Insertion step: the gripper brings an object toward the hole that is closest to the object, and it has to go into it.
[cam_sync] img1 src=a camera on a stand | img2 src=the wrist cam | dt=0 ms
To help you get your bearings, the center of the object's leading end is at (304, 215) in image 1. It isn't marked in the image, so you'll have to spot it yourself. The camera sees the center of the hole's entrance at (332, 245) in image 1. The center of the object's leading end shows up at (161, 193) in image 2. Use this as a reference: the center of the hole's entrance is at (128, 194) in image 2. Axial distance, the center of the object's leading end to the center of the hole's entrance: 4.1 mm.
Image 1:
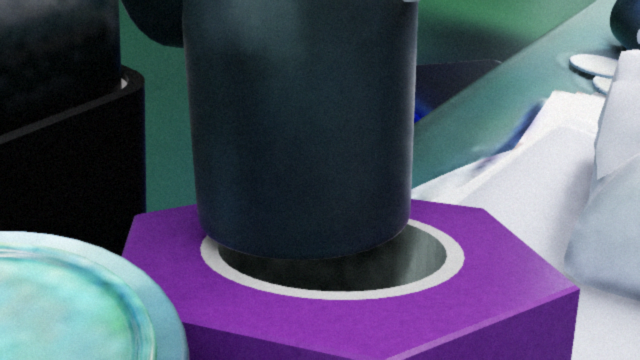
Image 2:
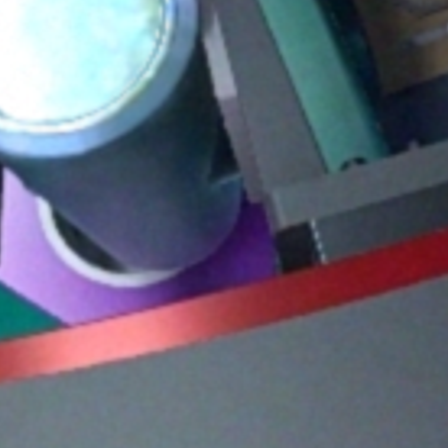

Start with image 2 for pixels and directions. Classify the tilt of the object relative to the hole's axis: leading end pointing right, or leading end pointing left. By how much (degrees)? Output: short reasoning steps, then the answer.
Leading end at (161, 193)
50 mm back along its center line: (127, 138)
If it were straight, that would be at (142, 160)
The difference has a component of 15.3 px left
At about 4.26 px/mm, that's 15.3 / 4.26 = 3.6 mm
Its rear end leans asin(3.6 / 50) = 4° that way, so its leading end points right
Answer: 4° right

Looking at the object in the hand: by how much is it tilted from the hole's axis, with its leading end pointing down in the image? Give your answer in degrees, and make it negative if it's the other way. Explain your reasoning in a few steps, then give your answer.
Leading end at (161, 193)
50 mm back along its center line: (127, 138)
If it were straight, that would be at (142, 160)
The difference has a component of 22.6 px up in the image
At about 4.17 px/mm, that's 22.6 / 4.17 = 5.4 mm
Its rear end leans asin(5.4 / 50) = 6° that way, so its leading end points down in the image
Answer: 6

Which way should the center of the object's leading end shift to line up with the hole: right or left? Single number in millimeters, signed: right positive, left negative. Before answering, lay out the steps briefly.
Leading end at (161, 193), hole at (128, 194)
Gap along the axis ≈ 4.1 mm
Pushed straight in, it lands at (162, 195)
Its miss has a component of 34.8 px right
Scale that way ≈ 3.31 px/mm
Offset = 34.8 / 3.31 = 10.5 mm
Answer: -10.5

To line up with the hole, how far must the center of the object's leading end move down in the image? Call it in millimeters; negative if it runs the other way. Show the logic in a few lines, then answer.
Leading end at (161, 193), hole at (128, 194)
Gap along the axis ≈ 4.1 mm
Pushed straight in, it lands at (162, 195)
Its miss has a component of 1.6 px down in the image
Scale that way ≈ 3.27 px/mm
Offset = 1.6 / 3.27 = 0.5 mm
Answer: -0.5
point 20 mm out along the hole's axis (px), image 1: (335, 155)
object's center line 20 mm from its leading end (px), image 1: (302, 130)
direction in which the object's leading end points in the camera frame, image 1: [0.01, 0.93, 0.38]
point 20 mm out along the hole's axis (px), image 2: (118, 183)
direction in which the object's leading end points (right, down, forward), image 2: [0.13, 0.36, 0.92]
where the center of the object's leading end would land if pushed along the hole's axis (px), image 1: (304, 232)

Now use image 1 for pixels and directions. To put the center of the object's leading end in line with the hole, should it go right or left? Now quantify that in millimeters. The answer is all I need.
6.3 mm right

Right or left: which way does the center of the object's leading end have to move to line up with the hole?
right

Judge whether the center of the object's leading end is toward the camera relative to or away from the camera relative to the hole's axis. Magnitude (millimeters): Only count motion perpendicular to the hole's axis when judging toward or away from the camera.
8.4 mm away

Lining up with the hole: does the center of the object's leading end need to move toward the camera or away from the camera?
toward

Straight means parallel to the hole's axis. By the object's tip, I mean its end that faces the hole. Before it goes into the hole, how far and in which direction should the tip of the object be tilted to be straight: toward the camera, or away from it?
7° toward the camera

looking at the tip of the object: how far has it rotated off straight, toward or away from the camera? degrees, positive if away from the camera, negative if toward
+7°
